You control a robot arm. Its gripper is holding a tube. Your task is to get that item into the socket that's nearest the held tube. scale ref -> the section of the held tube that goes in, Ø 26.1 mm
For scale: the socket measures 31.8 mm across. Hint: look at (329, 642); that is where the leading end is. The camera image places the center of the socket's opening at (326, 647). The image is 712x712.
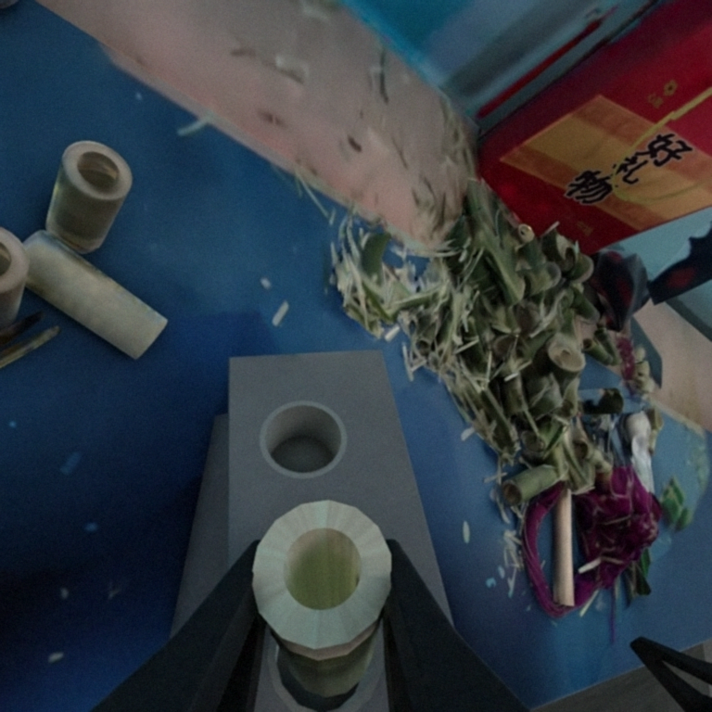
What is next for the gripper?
Tilt the tube's back end 6° to the right and 5° toward the bottom of the picture, pivoting on its leading end. Then guide it straight in.
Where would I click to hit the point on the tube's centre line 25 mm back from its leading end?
(327, 619)
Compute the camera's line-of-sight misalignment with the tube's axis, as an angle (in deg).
11°
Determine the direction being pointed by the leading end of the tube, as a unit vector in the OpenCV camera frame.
[-0.02, 0.69, 0.72]
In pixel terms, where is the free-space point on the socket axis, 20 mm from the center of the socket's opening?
(332, 639)
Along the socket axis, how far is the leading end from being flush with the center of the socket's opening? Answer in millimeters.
Hard to tell when looking along the axis: roughly 5 to 23 mm. A side view would help.
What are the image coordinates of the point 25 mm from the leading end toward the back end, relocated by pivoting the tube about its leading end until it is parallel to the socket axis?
(337, 629)
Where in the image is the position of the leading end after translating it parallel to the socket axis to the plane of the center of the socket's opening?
(327, 646)
